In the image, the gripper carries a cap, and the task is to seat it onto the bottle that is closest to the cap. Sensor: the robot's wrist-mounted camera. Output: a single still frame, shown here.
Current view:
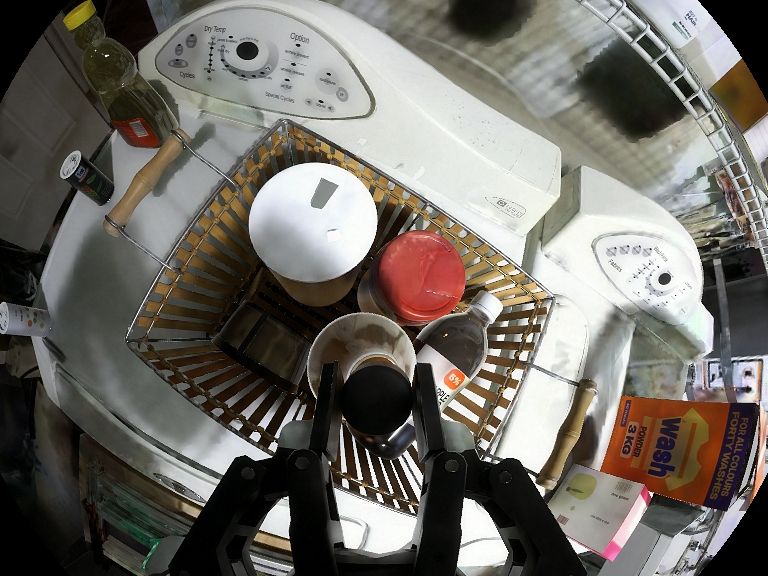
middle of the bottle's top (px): (376, 381)
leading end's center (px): (377, 394)
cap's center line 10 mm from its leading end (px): (377, 399)
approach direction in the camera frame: [-0.21, 0.17, 0.96]
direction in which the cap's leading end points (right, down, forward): [0.01, 0.14, 0.99]
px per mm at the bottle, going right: 2.2

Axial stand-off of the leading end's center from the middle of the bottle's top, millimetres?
Can't tell exactly when looking along the axis: probably 3 to 17 mm. A side view would help.
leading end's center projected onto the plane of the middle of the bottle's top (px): (375, 392)

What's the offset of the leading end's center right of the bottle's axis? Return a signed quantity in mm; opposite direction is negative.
-0.4

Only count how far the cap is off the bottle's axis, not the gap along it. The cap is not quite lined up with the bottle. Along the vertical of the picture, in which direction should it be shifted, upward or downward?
Upward

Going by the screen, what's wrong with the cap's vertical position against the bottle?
It's low

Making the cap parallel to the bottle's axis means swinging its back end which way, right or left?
right
